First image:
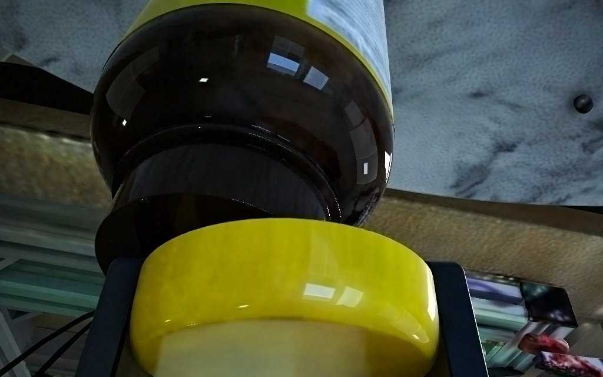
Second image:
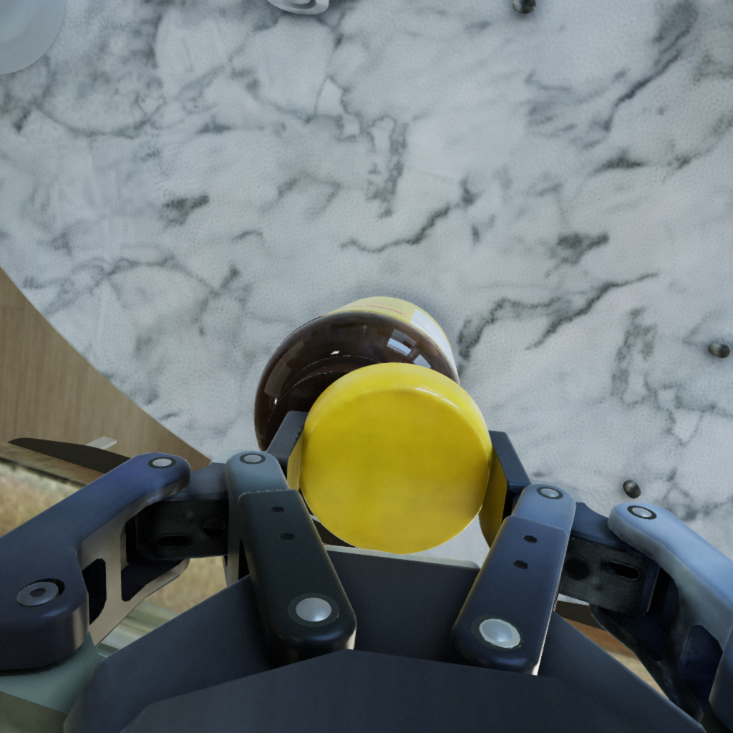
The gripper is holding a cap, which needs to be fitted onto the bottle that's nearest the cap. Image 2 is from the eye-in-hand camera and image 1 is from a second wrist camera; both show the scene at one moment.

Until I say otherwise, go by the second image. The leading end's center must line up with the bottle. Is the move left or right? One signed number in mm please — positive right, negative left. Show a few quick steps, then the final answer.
Leading end at (394, 450), bottle at (340, 448)
Gap along the axis ≈ 5.1 mm
Pushed straight on, it lands at (395, 445)
Its miss has a component of 50.4 px right
Scale that way ≈ 3.23 px/mm
Offset = 50.4 / 3.23 = 15.6 mm
So: -15.6
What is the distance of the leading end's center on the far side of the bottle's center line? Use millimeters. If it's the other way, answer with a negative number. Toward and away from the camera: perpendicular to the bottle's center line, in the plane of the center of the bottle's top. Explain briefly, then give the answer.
The second image: leading end at (394, 450), bottle at (340, 448)
The first image: leading end at (287, 293), bottle at (211, 275)
Let g be the gap along the axis, d the offset away from the second image's camera, and s the offset to the right in the second image
s ≈ 15.6 mm
In the second image it looks -6.7 mm out along the axis: 0.34 g + 0.93 d - 0.12 s = -6.7
In the first image it looks 0.0 mm out along the axis: 0.84 g + 0.55 d - 0.02 s = 0.0
Solving: g = 5.0 mm, d = -7.0 mm
So: -7.0
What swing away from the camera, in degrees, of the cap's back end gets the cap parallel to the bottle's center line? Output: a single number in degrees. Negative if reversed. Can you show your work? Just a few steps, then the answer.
Leading end at (394, 450)
10 mm back along its center line: (394, 467)
If it were straight, that would be at (392, 461)
The difference has a component of 4.8 px away from the camera
At about 3.36 px/mm, that's 4.8 / 3.36 = 1.4 mm
Its back end leans asin(1.4 / 10) = 8° that way, so its leading end points towards the camera
So: -8
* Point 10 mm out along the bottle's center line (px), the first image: (200, 317)
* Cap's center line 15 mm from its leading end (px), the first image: (284, 371)
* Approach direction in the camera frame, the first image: [0.09, -0.70, 0.71]
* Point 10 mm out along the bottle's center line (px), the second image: (335, 459)
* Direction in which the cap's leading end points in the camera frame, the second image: [0.06, -0.33, 0.94]
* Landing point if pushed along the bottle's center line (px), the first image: (290, 272)
